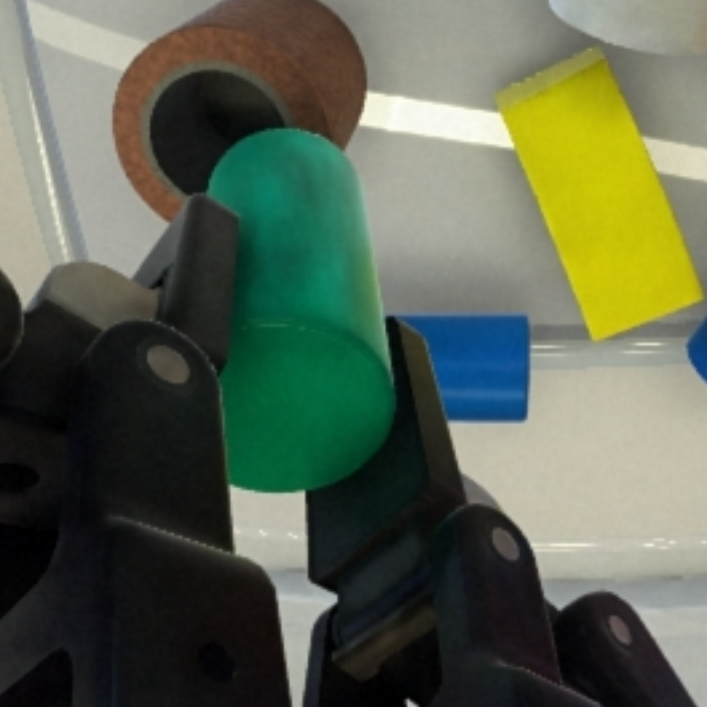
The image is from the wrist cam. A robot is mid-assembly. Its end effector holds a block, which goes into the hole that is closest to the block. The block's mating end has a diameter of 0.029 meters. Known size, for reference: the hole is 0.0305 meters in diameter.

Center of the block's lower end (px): [285, 199]
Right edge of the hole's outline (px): [289, 147]
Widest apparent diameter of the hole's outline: 147 px
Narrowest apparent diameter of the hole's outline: 128 px
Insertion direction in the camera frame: [0.26, -0.39, 0.88]
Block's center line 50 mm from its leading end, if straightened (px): [192, 356]
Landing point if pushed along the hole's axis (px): [306, 165]
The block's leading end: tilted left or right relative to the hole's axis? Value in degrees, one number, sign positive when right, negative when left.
-14
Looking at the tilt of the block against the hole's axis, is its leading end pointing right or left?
Left
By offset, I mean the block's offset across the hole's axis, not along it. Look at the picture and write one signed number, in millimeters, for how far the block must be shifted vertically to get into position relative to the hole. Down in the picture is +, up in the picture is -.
-4 mm
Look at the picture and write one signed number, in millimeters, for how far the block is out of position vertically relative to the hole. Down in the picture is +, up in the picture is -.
+4 mm
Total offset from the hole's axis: 19 mm
